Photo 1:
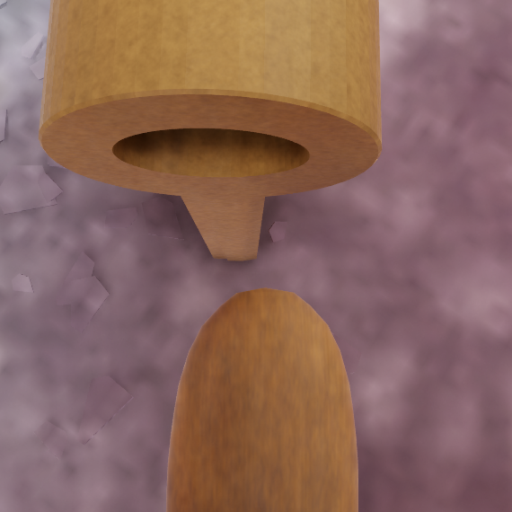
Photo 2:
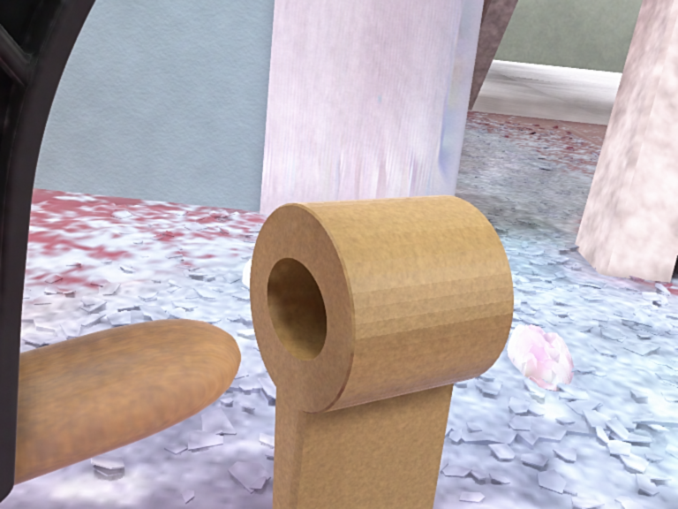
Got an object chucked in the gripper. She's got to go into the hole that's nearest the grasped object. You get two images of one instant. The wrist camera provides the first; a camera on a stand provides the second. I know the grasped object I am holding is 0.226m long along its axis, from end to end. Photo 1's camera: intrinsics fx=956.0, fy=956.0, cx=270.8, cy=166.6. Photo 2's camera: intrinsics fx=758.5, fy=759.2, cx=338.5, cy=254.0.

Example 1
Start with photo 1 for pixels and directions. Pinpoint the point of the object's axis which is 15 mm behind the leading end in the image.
(264, 385)
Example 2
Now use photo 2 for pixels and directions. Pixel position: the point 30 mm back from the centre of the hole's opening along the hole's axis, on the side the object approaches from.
(183, 324)
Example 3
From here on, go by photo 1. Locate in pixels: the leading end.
(266, 287)
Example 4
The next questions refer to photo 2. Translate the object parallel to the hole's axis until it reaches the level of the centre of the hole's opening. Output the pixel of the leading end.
(311, 335)
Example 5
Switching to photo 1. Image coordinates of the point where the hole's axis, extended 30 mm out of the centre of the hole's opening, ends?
(205, 345)
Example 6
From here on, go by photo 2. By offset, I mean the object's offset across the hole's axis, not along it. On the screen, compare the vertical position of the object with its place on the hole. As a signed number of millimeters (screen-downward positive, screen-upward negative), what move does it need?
-7 mm
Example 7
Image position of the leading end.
(235, 347)
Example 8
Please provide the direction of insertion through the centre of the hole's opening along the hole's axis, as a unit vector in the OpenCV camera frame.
[0.84, -0.08, 0.53]
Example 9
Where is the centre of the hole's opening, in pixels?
(295, 308)
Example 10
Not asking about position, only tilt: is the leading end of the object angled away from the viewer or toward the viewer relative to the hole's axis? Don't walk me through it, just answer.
toward
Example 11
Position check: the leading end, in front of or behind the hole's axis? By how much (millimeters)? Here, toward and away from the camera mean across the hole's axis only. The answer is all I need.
7 mm in front
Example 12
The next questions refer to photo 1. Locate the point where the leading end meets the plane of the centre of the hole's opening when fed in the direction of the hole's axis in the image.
(268, 162)
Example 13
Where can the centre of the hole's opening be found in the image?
(211, 154)
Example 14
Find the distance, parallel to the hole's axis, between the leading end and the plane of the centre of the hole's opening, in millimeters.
20 mm
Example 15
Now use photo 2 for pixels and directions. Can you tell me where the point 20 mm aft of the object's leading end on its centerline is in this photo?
(153, 374)
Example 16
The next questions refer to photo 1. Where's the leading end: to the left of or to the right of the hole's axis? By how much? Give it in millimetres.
9 mm right
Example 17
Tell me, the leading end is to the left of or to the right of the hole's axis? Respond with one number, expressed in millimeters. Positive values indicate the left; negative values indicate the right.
-9
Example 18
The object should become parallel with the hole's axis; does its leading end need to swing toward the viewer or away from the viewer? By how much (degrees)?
8.8° away
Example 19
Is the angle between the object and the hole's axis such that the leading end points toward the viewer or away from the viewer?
toward
